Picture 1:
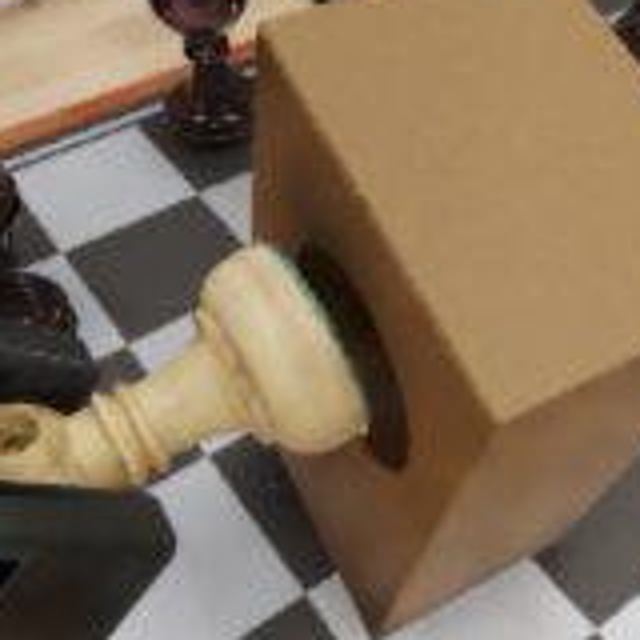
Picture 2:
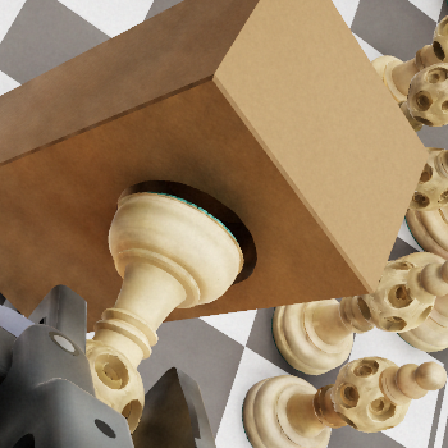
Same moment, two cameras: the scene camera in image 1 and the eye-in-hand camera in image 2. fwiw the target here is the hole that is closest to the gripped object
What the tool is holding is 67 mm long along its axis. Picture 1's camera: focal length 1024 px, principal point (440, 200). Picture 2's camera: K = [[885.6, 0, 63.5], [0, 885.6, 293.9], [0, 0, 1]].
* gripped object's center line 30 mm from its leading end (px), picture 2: (116, 350)
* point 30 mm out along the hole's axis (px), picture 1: (134, 452)
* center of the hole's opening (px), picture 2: (184, 237)
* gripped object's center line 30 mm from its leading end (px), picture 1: (104, 454)
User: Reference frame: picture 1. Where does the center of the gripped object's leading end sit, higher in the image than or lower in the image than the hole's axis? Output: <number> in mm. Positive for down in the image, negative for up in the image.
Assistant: -4.8
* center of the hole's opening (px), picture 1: (350, 358)
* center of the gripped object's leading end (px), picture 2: (181, 234)
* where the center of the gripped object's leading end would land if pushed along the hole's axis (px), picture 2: (187, 222)
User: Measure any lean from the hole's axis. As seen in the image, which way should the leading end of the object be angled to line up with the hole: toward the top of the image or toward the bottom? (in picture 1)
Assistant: bottom
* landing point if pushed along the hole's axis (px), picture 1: (340, 323)
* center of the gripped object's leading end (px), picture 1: (316, 333)
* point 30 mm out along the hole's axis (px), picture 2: (125, 341)
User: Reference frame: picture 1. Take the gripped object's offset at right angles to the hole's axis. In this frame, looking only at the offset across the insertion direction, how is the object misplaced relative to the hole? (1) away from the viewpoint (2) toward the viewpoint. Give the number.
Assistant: 2
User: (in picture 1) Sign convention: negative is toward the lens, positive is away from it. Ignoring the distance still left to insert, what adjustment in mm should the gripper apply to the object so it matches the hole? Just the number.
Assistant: 2.3
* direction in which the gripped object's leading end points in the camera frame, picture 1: [0.83, -0.45, 0.34]
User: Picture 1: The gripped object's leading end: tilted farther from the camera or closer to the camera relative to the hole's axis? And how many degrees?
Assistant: closer, 4 degrees
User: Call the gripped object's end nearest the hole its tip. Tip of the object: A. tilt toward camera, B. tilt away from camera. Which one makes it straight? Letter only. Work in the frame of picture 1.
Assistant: B
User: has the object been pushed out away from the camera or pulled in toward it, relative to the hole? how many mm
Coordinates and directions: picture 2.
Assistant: pulled in toward the camera, 5.3 mm
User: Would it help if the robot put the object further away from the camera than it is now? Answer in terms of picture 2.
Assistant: Yes
